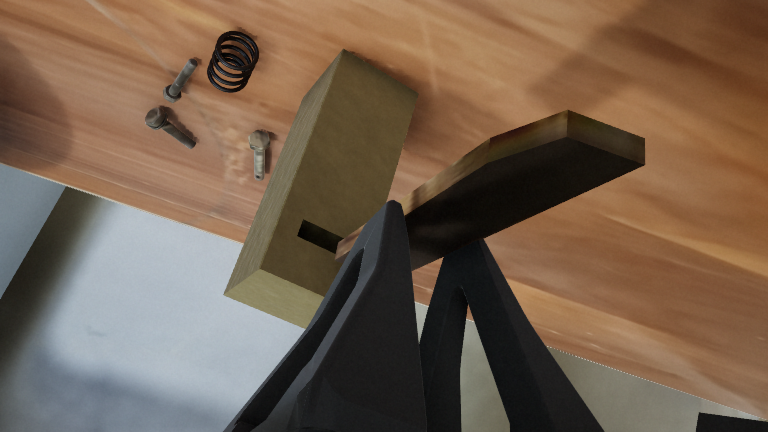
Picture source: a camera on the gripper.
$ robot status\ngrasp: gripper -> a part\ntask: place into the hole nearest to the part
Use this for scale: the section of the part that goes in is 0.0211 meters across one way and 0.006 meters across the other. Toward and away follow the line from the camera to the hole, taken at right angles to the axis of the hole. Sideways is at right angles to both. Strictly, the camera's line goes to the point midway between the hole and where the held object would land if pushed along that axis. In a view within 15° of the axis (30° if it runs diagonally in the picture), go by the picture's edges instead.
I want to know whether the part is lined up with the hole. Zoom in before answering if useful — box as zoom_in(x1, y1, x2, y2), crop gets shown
zoom_in(230, 130, 520, 420)
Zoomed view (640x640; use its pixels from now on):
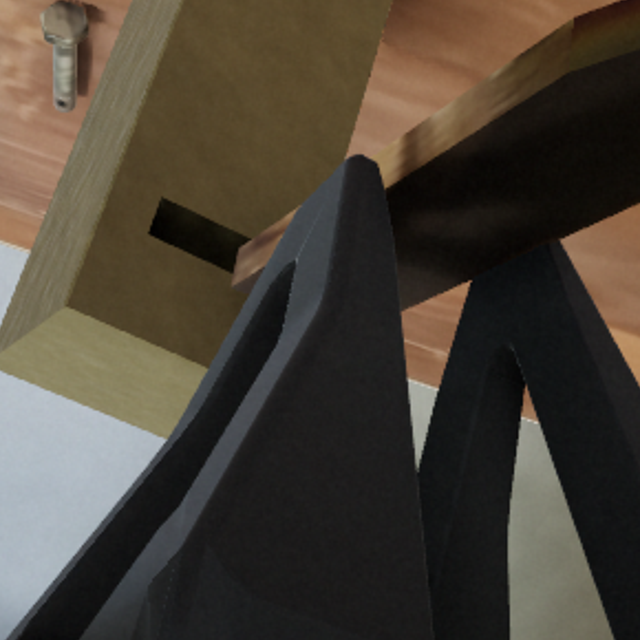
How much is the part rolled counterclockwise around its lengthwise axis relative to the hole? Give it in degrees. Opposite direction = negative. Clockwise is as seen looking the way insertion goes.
6
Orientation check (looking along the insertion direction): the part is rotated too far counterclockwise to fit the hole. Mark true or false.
True
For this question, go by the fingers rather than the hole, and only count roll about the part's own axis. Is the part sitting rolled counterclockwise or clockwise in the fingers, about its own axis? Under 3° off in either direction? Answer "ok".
Counterclockwise
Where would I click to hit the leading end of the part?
(297, 291)
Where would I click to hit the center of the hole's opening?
(217, 244)
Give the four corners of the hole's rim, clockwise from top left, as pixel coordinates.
(161, 196), (283, 254), (271, 291), (147, 234)
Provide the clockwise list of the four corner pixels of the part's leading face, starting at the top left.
(236, 249), (363, 293), (357, 332), (228, 288)
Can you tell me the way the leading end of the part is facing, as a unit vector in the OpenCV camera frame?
[-0.47, 0.31, 0.83]
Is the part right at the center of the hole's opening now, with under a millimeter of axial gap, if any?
No
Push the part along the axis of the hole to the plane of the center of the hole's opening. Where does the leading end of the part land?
(245, 318)
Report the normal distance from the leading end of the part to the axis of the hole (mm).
12.2 mm
